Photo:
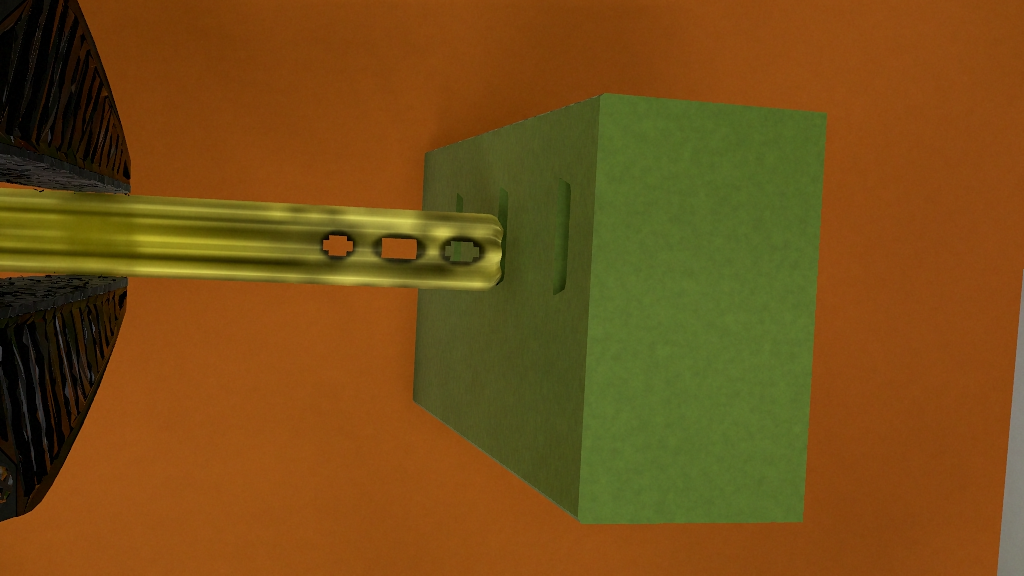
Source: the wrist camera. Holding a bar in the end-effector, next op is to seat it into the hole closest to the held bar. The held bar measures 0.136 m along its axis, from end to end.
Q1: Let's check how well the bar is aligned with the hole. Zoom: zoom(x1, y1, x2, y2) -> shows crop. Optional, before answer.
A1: zoom(110, 60, 540, 490)
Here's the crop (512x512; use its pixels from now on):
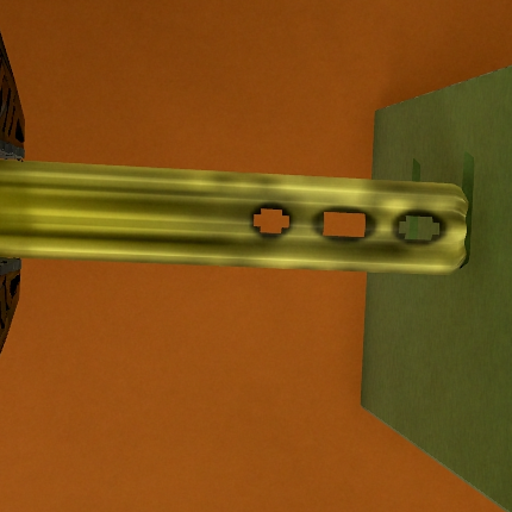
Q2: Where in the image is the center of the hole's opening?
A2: [466, 210]
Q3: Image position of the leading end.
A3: [465, 230]
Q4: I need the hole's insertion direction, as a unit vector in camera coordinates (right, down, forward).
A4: [0.96, 0.04, 0.26]
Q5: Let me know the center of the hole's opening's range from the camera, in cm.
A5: 22.6 cm
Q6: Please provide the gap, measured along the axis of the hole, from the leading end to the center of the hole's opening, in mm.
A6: 3 mm
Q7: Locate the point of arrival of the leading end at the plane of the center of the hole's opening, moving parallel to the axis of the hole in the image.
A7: [483, 231]
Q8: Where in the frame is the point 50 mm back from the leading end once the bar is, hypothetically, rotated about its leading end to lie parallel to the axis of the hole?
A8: [116, 212]
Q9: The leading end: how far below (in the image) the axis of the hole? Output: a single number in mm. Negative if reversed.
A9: 3
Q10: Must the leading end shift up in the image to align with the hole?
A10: yes
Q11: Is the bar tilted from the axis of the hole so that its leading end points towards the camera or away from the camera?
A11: towards
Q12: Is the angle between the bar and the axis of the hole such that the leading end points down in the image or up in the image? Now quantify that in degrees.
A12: up, 0.2°
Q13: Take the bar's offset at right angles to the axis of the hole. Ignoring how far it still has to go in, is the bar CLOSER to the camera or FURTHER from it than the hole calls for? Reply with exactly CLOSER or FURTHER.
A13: CLOSER
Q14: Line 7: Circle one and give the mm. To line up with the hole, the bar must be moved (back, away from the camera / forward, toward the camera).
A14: Back, away from the camera, 10 mm
